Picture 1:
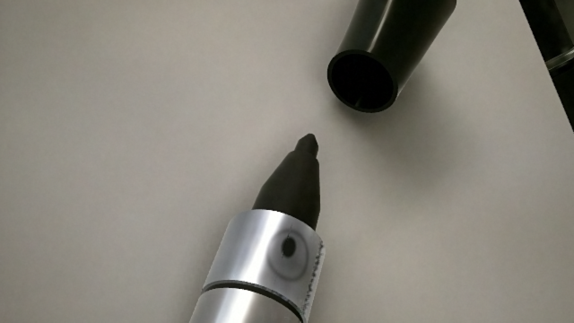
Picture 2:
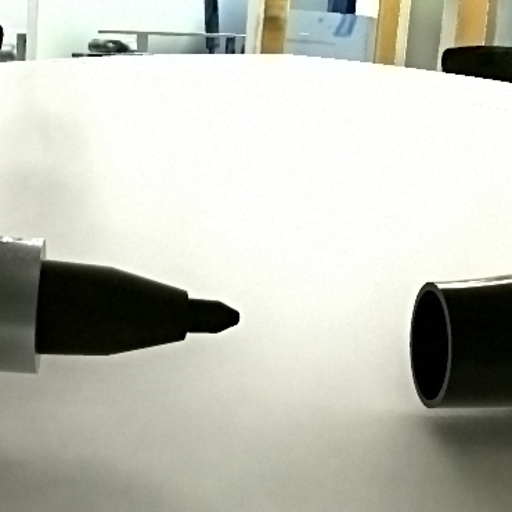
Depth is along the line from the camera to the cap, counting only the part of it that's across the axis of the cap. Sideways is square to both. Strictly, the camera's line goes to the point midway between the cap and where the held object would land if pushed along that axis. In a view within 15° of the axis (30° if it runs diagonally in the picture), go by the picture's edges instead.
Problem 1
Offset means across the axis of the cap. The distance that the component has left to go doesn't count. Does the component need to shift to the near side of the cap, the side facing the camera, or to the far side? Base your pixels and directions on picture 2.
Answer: near
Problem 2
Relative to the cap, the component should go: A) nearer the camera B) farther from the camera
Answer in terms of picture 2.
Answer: A
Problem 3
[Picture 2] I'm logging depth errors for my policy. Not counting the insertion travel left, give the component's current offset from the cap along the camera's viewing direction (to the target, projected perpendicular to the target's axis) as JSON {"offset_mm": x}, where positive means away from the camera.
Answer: {"offset_mm": 2.4}
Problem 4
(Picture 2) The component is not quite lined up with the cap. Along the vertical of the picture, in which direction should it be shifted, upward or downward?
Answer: Downward
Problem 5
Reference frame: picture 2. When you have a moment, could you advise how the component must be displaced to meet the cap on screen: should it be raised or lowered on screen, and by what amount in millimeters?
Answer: Lowered, 3.3 mm
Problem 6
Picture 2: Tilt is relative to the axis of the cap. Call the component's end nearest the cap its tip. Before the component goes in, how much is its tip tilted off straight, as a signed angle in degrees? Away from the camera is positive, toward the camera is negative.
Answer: +11°
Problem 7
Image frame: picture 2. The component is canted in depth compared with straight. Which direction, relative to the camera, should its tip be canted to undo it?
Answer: Toward the camera
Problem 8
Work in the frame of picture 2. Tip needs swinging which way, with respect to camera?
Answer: Toward the camera.
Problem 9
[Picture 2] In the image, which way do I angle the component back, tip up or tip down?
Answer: Tip up
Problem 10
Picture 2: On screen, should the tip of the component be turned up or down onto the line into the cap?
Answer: up
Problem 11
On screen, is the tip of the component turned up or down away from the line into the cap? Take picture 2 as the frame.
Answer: down
